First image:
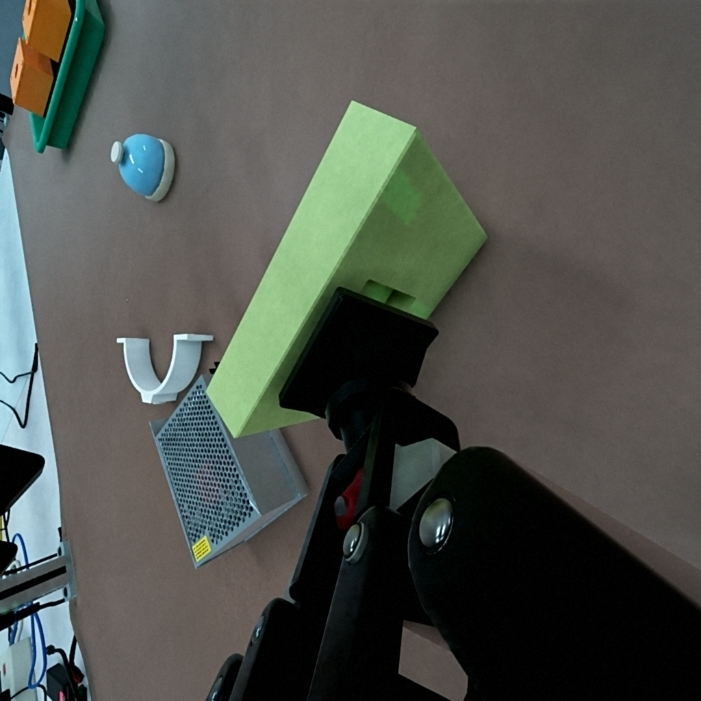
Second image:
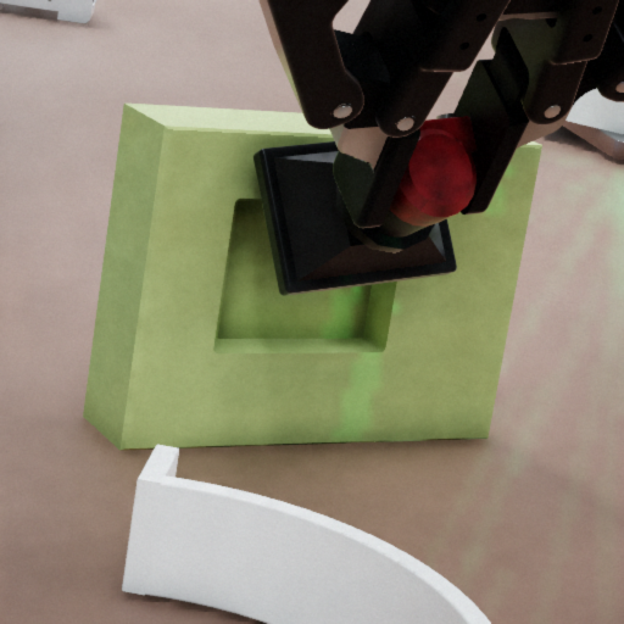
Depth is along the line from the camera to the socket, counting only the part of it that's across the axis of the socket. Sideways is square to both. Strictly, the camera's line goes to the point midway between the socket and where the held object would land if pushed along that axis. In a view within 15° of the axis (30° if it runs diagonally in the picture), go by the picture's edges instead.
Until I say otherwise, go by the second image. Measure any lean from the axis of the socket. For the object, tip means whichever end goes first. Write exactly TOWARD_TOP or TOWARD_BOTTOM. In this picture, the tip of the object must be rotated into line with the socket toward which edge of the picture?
TOWARD_TOP

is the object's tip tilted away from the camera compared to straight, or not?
yes

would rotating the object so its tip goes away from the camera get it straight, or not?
no

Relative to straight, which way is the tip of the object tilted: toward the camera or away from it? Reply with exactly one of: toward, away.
away

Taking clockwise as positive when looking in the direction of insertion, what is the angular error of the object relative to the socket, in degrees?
-7.8°

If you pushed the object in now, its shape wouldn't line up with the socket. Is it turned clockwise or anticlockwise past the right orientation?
It's turned anticlockwise past it.

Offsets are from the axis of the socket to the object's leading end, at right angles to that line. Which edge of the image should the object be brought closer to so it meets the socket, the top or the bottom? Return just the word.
bottom

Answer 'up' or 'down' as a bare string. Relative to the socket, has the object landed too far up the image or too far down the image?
up
